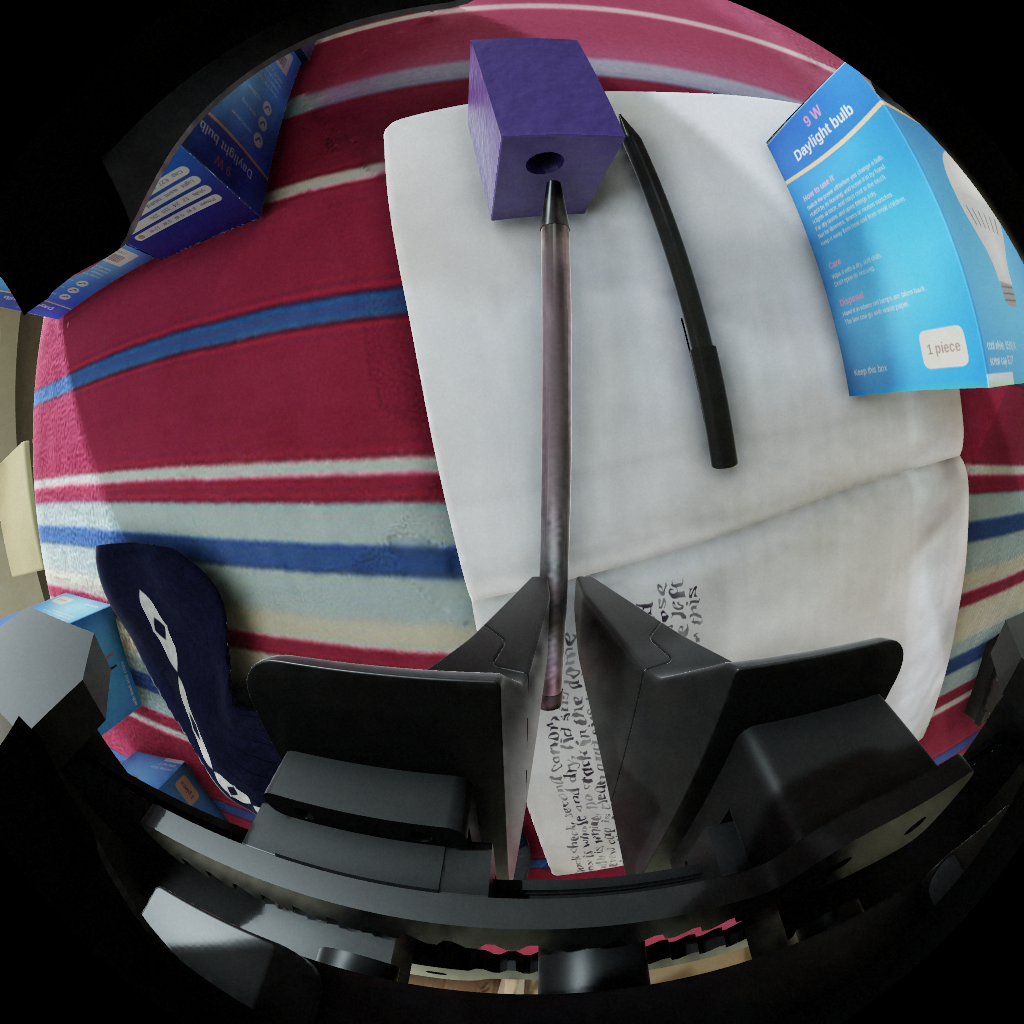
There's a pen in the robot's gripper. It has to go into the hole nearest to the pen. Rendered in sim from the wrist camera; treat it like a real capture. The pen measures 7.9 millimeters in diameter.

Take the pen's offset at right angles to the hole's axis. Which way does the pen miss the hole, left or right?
right
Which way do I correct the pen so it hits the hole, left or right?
left
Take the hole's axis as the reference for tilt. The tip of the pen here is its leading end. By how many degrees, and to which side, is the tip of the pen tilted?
11° to the right
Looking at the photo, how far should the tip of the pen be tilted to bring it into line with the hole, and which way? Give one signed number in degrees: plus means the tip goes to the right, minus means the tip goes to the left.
-11°
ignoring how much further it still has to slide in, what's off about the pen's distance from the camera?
it's too far
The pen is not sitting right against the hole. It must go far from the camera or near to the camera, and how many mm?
Near to the camera, by 6 mm.
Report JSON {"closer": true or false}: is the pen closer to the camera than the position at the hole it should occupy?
{"closer": false}
